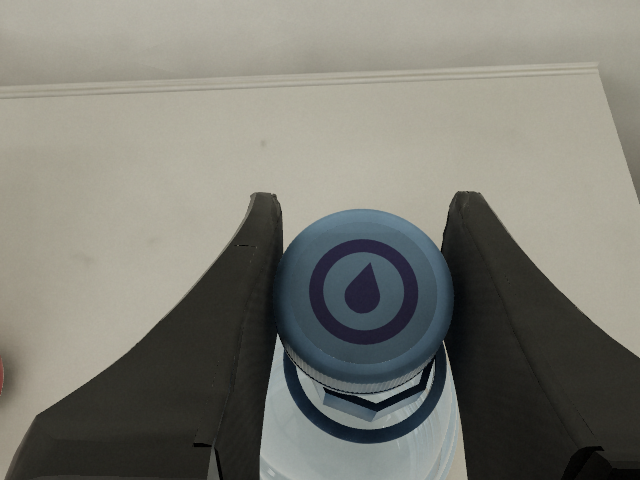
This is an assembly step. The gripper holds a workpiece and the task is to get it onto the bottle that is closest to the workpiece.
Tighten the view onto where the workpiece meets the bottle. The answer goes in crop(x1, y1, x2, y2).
crop(250, 200, 530, 480)
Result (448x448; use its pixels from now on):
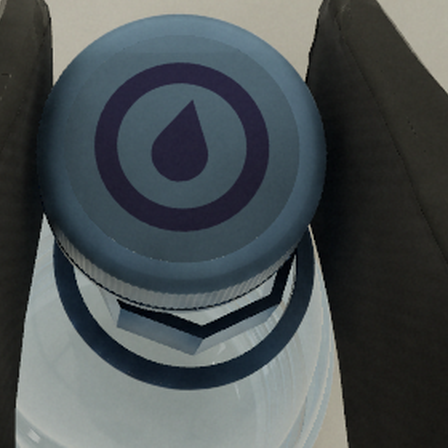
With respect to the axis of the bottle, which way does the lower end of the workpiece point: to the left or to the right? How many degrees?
Right, 1 degree
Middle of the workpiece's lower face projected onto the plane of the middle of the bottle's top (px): x=173, y=184
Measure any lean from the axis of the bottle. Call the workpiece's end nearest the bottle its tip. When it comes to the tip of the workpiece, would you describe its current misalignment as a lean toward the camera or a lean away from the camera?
Away
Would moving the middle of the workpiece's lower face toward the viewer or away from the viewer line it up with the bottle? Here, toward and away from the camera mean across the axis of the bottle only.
Toward
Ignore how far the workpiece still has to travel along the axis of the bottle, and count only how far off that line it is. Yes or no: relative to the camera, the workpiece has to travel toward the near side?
Yes
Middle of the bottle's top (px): x=194, y=227
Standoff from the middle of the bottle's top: 3 mm
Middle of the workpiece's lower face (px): x=176, y=175
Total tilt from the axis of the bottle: 6 degrees
